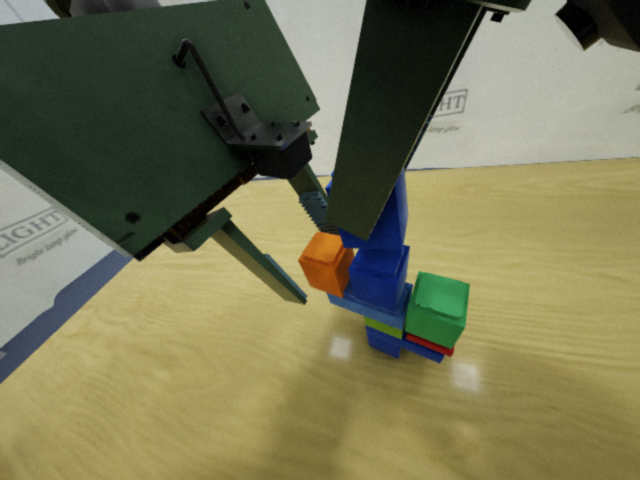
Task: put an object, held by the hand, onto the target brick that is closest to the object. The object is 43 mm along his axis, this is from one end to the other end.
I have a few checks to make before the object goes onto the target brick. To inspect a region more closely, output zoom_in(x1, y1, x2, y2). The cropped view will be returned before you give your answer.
zoom_in(320, 200, 420, 300)
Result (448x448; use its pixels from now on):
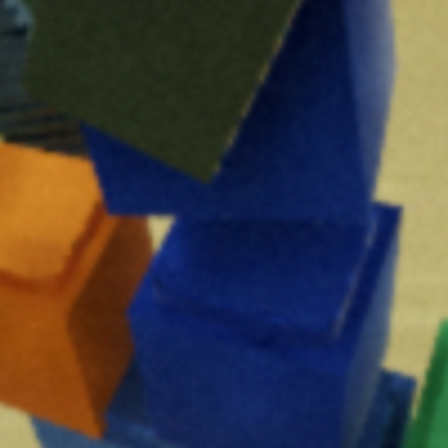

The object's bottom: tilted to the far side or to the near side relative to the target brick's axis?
near side

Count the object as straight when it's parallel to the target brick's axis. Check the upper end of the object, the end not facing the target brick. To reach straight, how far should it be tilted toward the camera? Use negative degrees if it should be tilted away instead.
8°

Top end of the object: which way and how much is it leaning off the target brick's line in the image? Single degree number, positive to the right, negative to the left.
-6°

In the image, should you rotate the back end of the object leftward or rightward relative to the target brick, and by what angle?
Rightward, 6°

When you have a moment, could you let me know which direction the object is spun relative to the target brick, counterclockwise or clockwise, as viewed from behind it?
Counterclockwise

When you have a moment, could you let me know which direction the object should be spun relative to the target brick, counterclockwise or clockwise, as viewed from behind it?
Clockwise
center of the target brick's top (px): (264, 238)
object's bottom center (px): (256, 140)
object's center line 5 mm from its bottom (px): (250, 109)
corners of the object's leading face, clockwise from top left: (170, 78), (397, 67), (370, 224), (107, 217)
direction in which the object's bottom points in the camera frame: [0.30, 0.77, 0.56]
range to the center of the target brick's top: 14.6 cm
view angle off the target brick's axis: 40 degrees
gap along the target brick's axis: 20.0 mm
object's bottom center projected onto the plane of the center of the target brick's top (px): (260, 237)
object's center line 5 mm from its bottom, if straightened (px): (254, 112)
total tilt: 11 degrees
